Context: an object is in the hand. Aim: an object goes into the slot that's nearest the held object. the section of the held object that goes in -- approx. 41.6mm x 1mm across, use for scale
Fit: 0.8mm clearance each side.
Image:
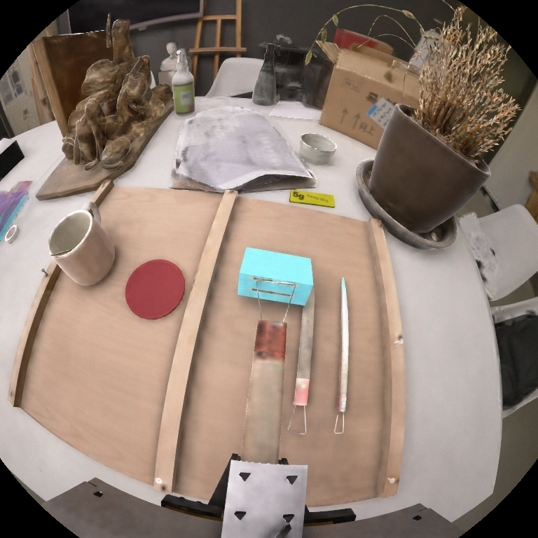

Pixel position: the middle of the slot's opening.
(273, 281)
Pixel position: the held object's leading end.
(276, 281)
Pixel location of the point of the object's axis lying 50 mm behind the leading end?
(272, 324)
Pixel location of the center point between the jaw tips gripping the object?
(257, 470)
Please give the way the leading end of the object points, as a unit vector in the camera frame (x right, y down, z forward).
[0.09, -0.75, 0.66]
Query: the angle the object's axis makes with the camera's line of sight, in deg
52 degrees
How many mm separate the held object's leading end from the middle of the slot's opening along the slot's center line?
0.2 mm
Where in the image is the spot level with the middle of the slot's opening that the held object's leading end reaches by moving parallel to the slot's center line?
(276, 281)
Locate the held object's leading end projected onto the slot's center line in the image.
(273, 281)
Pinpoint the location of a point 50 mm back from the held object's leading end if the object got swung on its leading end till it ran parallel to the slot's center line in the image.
(273, 319)
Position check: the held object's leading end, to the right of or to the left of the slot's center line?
Right
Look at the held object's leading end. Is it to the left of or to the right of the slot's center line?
Right
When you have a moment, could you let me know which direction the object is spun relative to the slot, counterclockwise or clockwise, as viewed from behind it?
Counterclockwise
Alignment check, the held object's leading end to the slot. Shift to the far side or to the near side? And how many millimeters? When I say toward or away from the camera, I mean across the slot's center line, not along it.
Far side, 0.4 mm
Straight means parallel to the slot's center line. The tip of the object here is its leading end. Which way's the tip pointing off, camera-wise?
Toward the camera.
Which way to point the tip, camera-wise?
Away from the camera.
